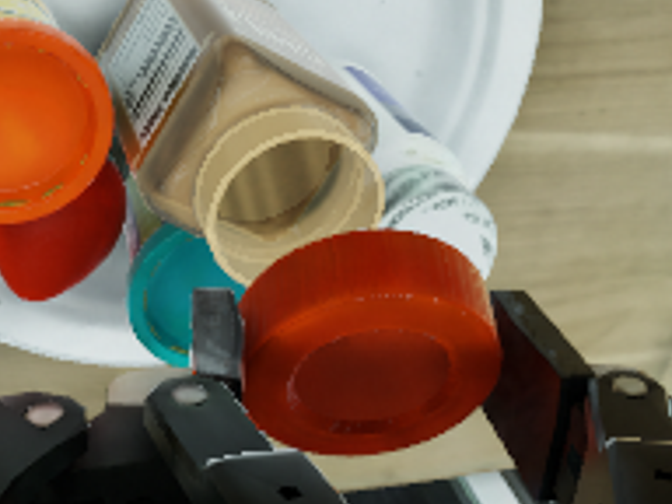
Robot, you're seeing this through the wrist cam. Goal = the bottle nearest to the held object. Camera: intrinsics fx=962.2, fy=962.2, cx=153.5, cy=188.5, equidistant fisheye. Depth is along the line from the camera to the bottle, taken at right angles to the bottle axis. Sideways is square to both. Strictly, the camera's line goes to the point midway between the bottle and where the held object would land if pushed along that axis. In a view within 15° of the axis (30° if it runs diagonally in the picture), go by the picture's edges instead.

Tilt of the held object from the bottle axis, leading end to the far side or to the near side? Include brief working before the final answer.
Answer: Leading end at (362, 320)
10 mm back along its center line: (370, 366)
If it were straight, that would be at (384, 355)
The difference has a component of 2.8 px to the far side
At about 4.21 px/mm, that's 2.8 / 4.21 = 0.7 mm
Its back end leans asin(0.7 / 10) = 4° that way, so its leading end points to the near side
Final answer: near side
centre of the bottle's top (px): (298, 215)
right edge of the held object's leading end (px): (482, 274)
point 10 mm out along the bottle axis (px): (315, 241)
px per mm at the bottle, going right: 5.1
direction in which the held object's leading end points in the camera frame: [0.01, -0.65, 0.76]
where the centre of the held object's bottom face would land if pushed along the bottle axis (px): (300, 224)
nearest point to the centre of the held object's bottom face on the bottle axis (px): (360, 310)
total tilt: 17°
